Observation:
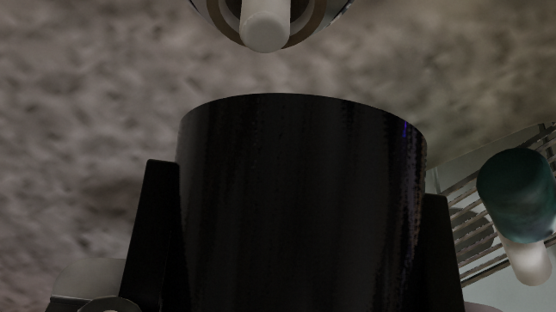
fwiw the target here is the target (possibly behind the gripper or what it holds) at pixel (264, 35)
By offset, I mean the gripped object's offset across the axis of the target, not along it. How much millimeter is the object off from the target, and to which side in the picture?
9.1 mm to the right
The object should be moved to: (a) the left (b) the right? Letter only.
a
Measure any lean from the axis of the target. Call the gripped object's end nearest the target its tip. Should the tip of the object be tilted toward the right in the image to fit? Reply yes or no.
no
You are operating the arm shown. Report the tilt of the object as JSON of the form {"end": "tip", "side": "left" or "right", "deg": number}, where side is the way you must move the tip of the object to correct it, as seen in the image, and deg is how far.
{"end": "tip", "side": "left", "deg": 4}
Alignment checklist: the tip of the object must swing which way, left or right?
left
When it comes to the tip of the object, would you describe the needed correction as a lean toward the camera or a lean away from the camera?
Away
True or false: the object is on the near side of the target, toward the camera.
False
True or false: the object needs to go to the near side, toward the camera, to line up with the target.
True
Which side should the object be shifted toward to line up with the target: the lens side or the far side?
the lens side
